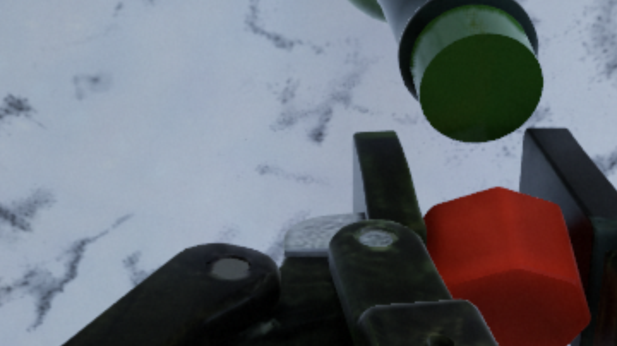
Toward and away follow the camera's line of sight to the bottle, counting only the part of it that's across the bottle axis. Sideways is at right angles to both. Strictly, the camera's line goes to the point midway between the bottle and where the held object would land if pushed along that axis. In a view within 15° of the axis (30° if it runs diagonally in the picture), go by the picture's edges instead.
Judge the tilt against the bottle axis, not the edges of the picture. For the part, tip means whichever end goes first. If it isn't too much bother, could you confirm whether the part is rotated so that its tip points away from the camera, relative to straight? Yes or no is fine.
No
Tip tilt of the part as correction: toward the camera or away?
As correction, the tip should be tilted 10.2° away from the camera.
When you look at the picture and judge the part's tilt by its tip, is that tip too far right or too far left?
The tip is too far right.
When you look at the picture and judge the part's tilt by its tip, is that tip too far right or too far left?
The tip is too far right.
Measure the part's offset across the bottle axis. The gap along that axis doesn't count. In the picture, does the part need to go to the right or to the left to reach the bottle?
It needs to go to the right.
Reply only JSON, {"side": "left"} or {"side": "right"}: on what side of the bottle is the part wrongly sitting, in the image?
{"side": "left"}
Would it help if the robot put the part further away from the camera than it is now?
No
